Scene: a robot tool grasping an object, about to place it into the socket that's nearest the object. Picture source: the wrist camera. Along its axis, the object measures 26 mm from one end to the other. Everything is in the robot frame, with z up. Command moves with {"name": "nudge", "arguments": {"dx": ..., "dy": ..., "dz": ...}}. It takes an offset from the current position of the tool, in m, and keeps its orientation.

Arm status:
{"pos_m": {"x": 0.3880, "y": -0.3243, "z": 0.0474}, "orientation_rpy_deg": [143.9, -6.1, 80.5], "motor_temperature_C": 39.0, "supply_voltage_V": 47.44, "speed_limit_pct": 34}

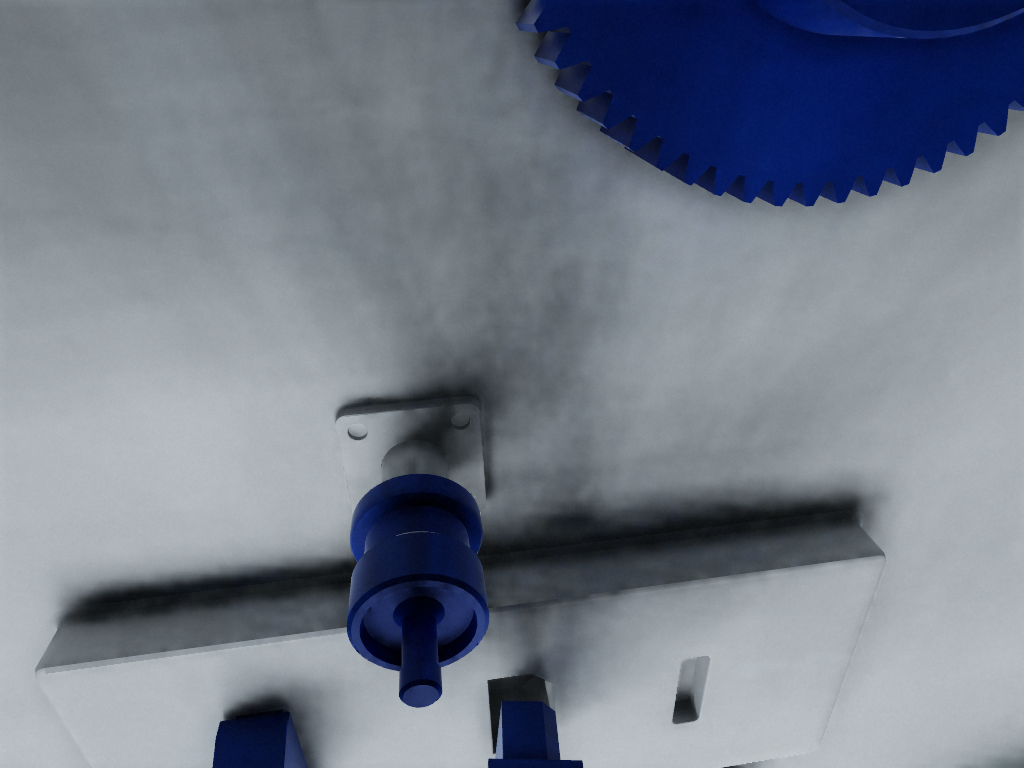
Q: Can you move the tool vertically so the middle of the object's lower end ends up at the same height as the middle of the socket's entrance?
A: {"name": "nudge", "arguments": {"dx": 0.0000, "dy": 0.0000, "dz": -0.0037}}
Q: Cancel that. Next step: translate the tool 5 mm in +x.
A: {"name": "nudge", "arguments": {"dx": 0.0050, "dy": 0.0000, "dz": 0.0000}}
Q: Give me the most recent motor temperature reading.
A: 39.0 C
